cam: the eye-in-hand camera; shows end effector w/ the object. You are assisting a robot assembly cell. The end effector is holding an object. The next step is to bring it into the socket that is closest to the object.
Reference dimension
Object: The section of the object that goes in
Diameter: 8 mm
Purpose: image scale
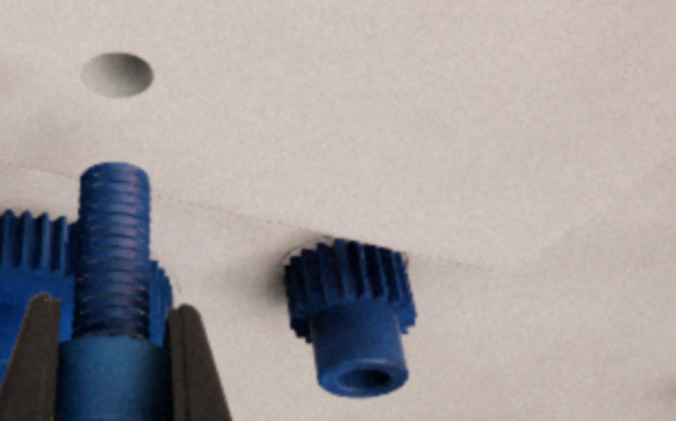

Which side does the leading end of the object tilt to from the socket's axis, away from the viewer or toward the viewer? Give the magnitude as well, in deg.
4° toward

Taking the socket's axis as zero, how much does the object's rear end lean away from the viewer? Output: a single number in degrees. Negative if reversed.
4

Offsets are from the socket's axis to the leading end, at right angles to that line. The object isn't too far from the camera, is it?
No, it isn't.

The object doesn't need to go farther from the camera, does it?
Yes, it does.

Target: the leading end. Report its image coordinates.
(115, 179)

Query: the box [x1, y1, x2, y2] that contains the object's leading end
[79, 161, 151, 197]

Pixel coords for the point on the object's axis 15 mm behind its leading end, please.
(111, 309)

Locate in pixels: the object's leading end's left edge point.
(79, 178)

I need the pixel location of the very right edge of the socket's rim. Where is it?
(152, 77)

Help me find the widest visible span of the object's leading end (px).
71

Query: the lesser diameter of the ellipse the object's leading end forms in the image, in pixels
36

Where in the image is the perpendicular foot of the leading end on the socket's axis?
(115, 189)

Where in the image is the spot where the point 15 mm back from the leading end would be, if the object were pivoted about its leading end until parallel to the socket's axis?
(114, 304)

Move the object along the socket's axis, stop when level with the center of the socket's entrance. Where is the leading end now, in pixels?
(116, 67)
